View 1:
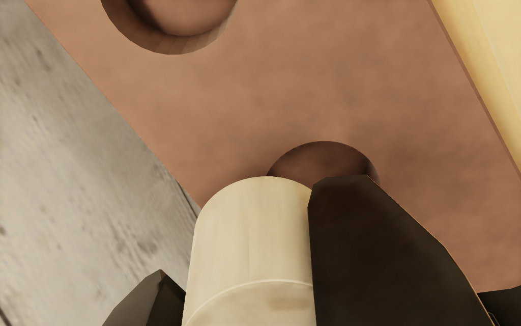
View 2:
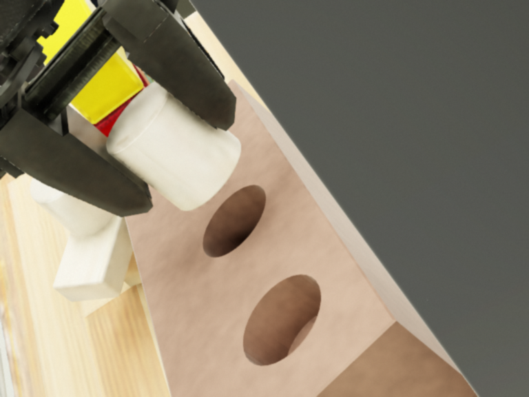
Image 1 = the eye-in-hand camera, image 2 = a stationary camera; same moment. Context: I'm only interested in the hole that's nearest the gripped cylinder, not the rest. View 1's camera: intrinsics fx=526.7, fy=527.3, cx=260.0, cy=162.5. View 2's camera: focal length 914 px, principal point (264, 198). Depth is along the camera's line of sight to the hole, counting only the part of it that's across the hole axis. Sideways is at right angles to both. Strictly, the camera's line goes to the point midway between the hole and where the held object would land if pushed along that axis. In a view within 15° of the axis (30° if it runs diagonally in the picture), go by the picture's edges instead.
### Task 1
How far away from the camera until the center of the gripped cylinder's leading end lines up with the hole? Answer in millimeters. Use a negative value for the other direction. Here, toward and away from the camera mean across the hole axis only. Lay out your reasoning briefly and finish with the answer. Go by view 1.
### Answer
View 1: leading end at (264, 236), hole at (321, 195)
View 2: leading end at (209, 174), hole at (233, 220)
Let g be the gap along the axis, d the offset away from view 1's camera, and s the offset to the right in view 1
s ≈ -13.5 mm
In view 1 it looks 5.8 mm out along the axis: 0.51 g + 0.86 d + 0.09 s = 5.8
In view 2 it looks 14.9 mm out along the axis: 0.88 g + 0.36 d + 0.3 s = 14.9
Solving: g = 24.0 mm, d = -6.1 mm
Final answer: 6.1
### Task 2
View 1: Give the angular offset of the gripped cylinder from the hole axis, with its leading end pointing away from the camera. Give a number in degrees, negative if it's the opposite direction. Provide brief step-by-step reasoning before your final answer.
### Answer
If it were straight, the gripped cylinder would be seen about 34° from end-on
It's seen about 36° from end-on
Its tail end leans 36 - 34 = 2° further from the camera, so its leading end points nearer to the camera
Final answer: -2
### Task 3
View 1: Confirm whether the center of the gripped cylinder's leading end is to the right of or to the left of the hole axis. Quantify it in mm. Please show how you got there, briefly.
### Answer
Leading end at (264, 236), hole at (321, 195)
Gap along the axis ≈ 24.0 mm
Pushed straight in, it lands at (263, 180)
Its miss has a component of 55.1 px to the left
Scale that way ≈ 4.1 px/mm
Offset = 55.1 / 4.1 = 13.4 mm
Final answer: Left, 13.4 mm
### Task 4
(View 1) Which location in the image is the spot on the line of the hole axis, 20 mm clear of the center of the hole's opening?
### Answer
(331, 242)
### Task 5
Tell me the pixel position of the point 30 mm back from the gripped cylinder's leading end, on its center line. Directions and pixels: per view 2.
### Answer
(137, 115)
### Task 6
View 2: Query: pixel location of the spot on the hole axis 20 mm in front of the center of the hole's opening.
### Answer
(191, 186)
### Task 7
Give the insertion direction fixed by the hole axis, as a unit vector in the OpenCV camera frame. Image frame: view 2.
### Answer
[0.67, 0.56, 0.48]
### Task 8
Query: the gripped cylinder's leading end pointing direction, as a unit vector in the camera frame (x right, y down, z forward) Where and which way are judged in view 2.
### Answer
[0.69, 0.57, 0.45]
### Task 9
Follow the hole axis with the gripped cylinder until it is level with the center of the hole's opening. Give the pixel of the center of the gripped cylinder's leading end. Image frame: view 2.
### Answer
(261, 216)
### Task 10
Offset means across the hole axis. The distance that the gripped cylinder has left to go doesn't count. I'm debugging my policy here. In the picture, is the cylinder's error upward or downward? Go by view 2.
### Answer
Upward
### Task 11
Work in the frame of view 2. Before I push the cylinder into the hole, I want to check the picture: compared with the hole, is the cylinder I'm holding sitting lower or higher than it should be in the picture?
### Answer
higher
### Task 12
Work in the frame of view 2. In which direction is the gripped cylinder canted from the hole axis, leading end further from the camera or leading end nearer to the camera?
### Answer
Nearer
